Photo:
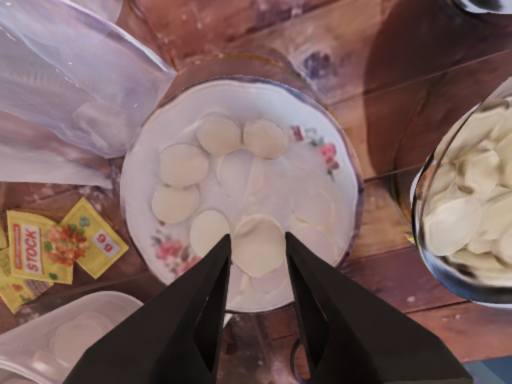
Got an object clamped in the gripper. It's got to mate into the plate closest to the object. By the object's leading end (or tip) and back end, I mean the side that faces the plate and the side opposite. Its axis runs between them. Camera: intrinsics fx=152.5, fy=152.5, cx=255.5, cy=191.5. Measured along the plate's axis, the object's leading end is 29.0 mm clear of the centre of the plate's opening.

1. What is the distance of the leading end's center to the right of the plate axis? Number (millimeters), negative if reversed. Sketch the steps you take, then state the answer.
Leading end at (258, 246), plate at (238, 214)
Gap along the axis ≈ 29.0 mm
Pushed straight in, it lands at (259, 231)
Its miss has a component of 24.7 px to the right
Scale that way ≈ 1.07 px/mm
Offset = 24.7 / 1.07 = 23.1 mm
Final answer: 23.1
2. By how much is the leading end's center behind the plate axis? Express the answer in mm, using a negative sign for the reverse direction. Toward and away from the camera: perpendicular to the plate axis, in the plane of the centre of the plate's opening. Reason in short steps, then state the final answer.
Leading end at (258, 246), plate at (238, 214)
Gap along the axis ≈ 29.0 mm
Pushed straight in, it lands at (259, 231)
Its miss has a component of 10.0 px away from the viewer
Scale that way ≈ 1.02 px/mm
Offset = 10.0 / 1.02 = 9.8 mm
Final answer: 9.8
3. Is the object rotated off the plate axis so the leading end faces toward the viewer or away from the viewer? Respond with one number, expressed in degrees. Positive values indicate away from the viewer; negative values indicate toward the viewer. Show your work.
If it were straight, the object would be seen about 28° from end-on
It's seen about 47° from end-on
Its back end leans 47 - 28 = 19° away from the viewer, so its leading end points toward the viewer
Final answer: -19
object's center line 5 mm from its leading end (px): (258, 251)
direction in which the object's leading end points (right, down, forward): [0.06, -0.46, 0.89]
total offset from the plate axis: 25.1 mm
